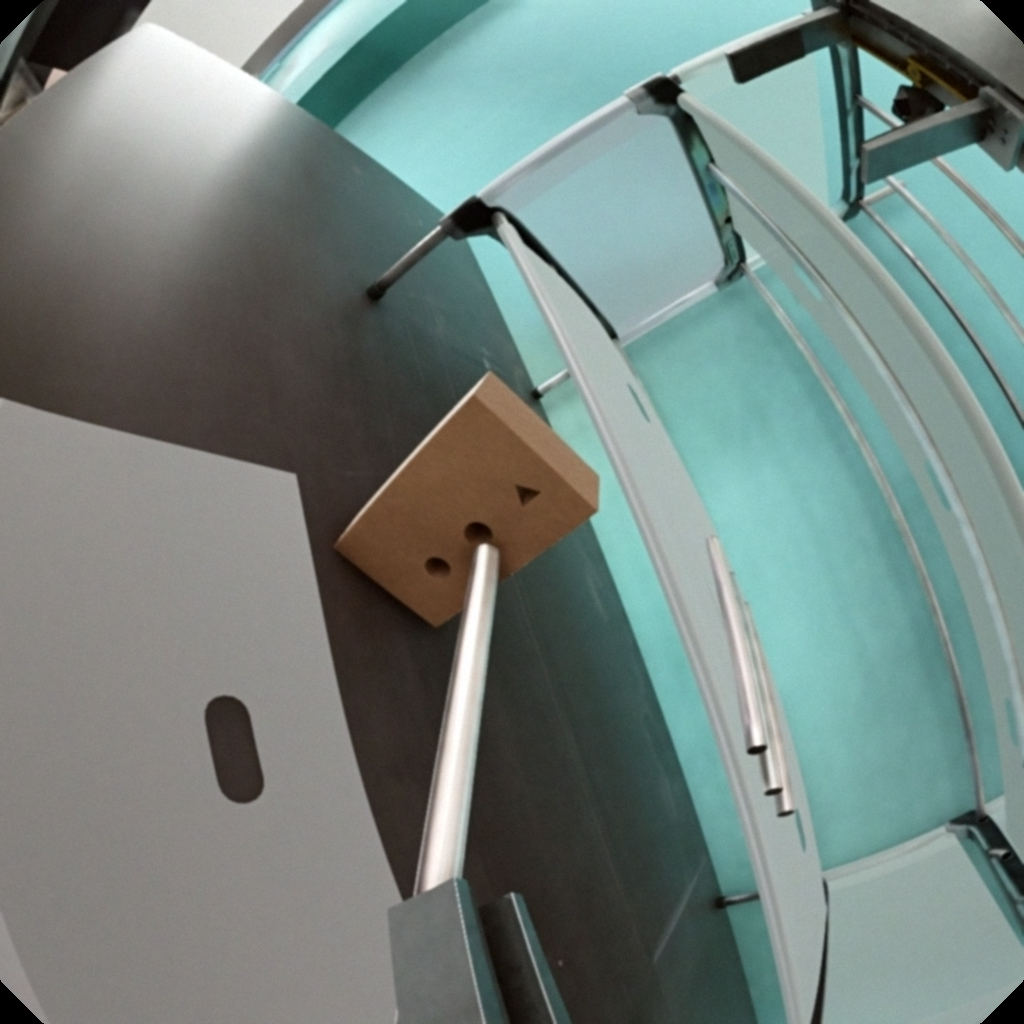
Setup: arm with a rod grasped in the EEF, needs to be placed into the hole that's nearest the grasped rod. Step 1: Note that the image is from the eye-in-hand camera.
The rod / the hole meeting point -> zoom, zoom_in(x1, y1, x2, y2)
zoom_in(420, 450, 570, 600)
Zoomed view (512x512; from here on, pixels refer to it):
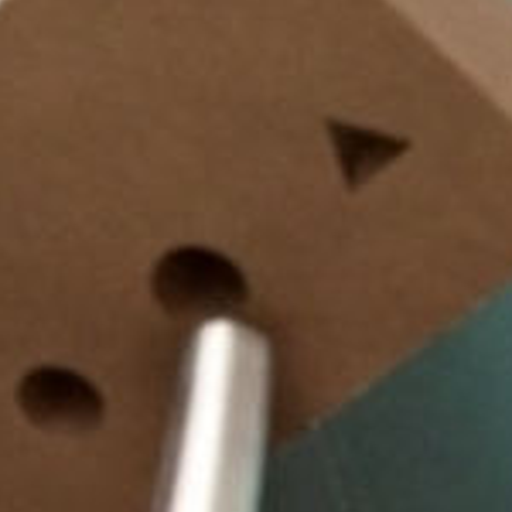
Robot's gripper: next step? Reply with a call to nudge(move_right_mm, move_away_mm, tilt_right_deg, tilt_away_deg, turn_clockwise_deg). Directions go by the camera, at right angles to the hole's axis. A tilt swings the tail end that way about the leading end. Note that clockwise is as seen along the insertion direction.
nudge(-6.5, -6.1, -7, 0, 0)
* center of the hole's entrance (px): (199, 287)
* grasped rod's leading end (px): (228, 357)
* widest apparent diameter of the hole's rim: 101 px
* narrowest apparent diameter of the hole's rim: 79 px
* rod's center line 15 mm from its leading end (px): (216, 438)
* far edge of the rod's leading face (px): (216, 389)
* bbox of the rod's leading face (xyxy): [184, 322, 273, 391]
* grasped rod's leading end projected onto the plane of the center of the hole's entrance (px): (234, 340)
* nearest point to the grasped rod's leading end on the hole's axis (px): (193, 304)
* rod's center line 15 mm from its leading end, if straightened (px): (202, 433)
